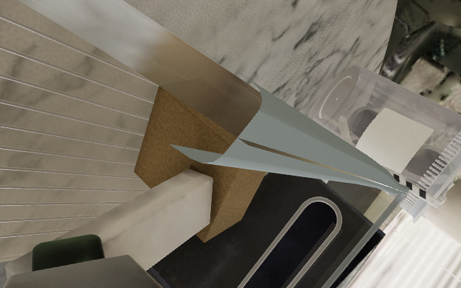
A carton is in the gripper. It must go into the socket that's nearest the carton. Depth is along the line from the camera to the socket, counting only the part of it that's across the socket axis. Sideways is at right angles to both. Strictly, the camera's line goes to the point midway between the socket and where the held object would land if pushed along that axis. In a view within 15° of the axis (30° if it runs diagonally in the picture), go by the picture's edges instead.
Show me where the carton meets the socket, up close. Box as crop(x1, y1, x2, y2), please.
crop(60, 28, 320, 288)
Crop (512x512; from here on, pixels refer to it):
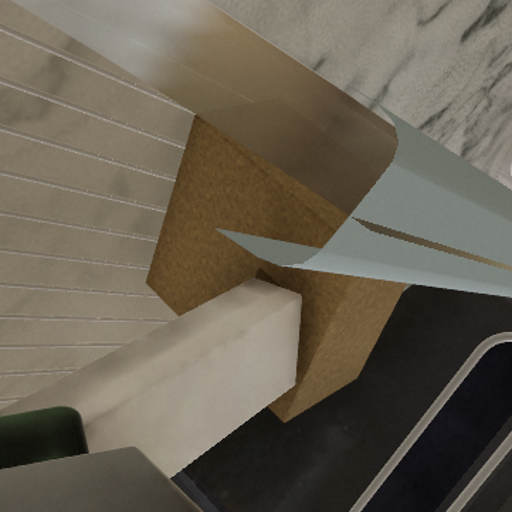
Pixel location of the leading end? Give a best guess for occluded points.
[275, 331]
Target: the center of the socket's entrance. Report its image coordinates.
[264, 325]
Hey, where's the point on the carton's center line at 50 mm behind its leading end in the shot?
[134, 420]
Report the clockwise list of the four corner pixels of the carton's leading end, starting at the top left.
[254, 275], [303, 293], [296, 385], [248, 365]
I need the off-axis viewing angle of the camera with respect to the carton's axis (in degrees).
43°
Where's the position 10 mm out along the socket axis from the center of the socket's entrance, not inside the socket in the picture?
[237, 337]
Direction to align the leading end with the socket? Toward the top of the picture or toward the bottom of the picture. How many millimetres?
up, 2.6 mm
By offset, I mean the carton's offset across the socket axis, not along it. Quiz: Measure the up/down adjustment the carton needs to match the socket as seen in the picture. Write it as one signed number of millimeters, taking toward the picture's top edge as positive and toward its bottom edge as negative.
+2.6 mm
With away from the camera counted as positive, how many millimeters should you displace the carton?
5.9 mm
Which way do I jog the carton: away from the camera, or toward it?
away
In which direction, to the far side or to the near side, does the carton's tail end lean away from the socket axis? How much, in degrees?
near side, 6°
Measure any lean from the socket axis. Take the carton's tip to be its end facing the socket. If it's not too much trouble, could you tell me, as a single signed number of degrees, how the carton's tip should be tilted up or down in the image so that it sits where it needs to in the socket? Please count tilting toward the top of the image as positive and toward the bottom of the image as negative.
-4°
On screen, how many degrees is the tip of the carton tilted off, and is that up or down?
4°, up
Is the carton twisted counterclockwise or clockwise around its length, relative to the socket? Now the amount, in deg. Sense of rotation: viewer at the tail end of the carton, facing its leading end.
counterclockwise, 20°
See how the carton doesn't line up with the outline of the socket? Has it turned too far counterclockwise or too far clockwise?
counterclockwise
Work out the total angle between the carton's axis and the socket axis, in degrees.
7°
